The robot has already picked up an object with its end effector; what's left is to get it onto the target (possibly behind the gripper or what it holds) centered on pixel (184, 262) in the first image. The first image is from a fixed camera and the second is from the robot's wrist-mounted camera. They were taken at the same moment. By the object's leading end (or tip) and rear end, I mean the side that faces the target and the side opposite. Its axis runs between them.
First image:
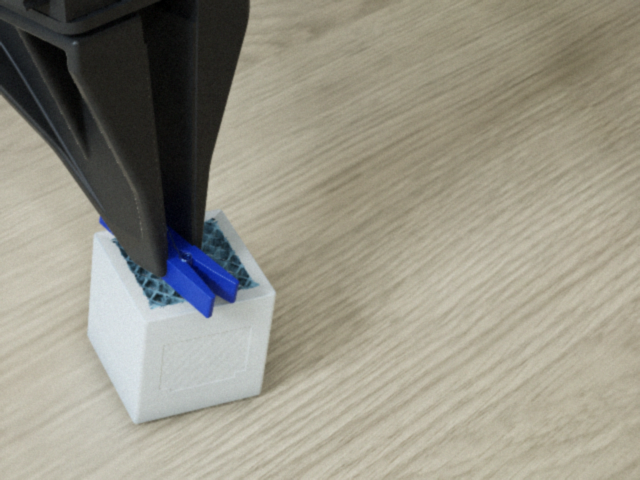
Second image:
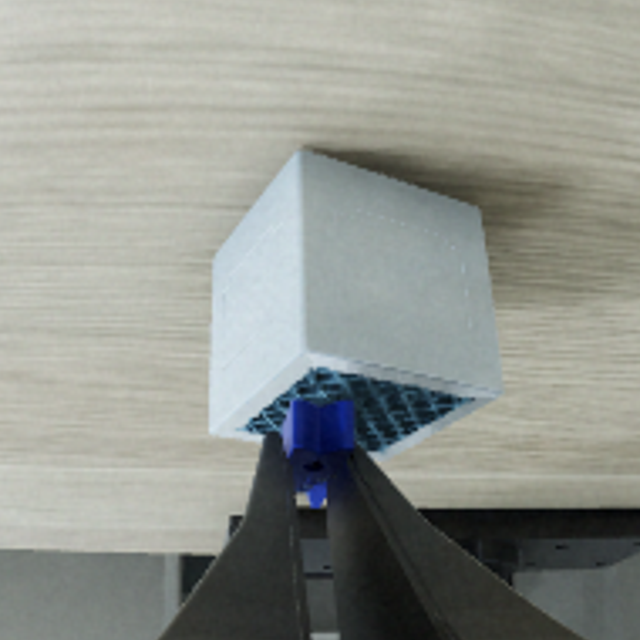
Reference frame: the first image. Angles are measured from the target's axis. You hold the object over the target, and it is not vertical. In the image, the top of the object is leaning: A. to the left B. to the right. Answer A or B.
B
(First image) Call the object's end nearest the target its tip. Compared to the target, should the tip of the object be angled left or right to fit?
Right.
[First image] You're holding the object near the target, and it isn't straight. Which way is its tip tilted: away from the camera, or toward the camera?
away
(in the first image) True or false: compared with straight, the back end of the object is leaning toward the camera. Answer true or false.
true
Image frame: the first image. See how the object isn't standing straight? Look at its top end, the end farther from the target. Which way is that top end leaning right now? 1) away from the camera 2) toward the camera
2
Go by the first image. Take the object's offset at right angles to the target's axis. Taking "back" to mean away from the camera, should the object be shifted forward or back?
back
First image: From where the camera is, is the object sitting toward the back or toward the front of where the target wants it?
front
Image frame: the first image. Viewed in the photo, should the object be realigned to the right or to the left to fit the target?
Right
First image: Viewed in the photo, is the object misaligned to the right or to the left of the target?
Left
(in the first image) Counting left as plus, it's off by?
5 mm
